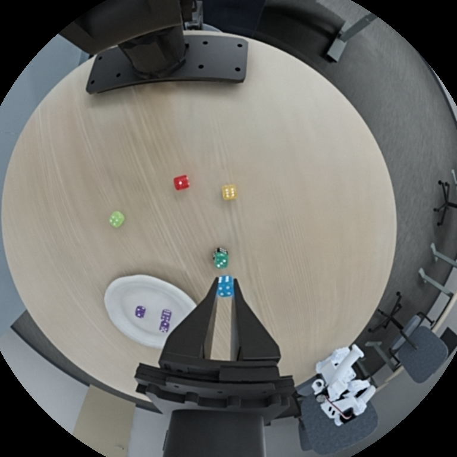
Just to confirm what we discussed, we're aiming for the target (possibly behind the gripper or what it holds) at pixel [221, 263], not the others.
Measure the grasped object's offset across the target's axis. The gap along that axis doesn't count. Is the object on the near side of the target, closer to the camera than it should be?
Yes

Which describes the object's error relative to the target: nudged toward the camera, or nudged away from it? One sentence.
It's nudged toward the camera.

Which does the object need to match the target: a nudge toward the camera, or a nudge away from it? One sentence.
It needs a nudge away from the camera.

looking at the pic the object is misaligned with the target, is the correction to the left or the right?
to the left
